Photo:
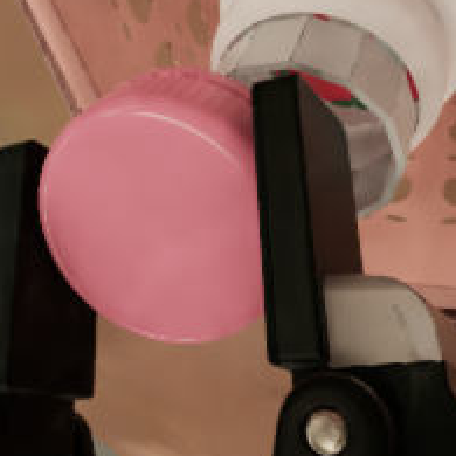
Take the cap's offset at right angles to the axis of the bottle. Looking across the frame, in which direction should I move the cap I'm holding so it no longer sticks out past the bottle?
To the right.

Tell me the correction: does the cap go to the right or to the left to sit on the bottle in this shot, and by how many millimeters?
To the right, 12.7 millimeters

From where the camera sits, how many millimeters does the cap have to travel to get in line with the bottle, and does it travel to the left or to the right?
12.7 mm, to the right

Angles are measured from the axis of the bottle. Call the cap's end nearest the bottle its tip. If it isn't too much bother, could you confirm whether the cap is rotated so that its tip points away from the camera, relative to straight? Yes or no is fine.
Yes

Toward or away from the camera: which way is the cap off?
Away from the camera

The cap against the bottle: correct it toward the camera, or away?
toward the camera
